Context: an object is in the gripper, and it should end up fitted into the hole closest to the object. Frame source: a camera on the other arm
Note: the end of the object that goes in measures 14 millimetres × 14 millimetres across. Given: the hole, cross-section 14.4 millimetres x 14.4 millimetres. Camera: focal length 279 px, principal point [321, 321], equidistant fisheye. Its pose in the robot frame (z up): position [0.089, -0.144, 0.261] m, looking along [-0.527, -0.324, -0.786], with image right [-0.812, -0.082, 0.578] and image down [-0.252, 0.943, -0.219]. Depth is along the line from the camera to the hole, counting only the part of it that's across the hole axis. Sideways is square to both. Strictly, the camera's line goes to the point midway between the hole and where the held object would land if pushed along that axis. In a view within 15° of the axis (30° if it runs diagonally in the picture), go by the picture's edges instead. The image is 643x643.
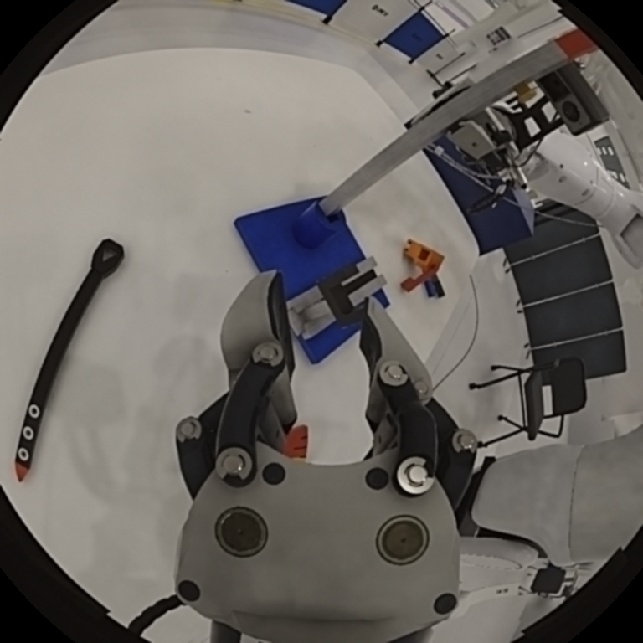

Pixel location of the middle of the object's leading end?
[327, 209]
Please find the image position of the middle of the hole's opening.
[331, 214]
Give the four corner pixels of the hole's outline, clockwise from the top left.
[321, 208], [332, 206], [340, 219], [330, 222]
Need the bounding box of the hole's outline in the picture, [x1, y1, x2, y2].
[321, 206, 340, 222]
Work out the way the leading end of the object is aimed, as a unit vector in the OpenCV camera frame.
[-0.59, 0.25, 0.77]
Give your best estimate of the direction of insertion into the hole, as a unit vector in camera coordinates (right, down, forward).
[-0.58, 0.22, 0.79]
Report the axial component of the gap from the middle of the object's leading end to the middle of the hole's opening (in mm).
1
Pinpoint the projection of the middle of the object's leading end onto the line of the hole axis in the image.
[332, 213]
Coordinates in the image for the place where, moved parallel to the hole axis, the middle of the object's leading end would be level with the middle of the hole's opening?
[326, 209]
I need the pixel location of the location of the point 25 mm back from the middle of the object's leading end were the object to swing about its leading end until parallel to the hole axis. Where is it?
[344, 194]
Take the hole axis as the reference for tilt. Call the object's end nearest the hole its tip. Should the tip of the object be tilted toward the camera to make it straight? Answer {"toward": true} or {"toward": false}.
{"toward": false}
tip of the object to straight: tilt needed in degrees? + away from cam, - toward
+2°
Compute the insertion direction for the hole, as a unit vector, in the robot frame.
[0.00, 0.00, -1.00]
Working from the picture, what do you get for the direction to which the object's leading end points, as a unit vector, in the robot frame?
[0.01, 0.03, -1.00]
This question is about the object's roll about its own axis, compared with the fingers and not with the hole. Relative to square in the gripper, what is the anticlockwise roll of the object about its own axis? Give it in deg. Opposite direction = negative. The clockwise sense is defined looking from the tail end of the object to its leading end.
1
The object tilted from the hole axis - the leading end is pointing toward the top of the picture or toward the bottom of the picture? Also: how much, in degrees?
0 degrees
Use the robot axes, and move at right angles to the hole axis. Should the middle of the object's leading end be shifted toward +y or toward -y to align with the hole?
+y
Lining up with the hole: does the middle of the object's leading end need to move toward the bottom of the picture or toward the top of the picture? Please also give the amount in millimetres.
6 mm down
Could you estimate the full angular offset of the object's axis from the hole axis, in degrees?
2
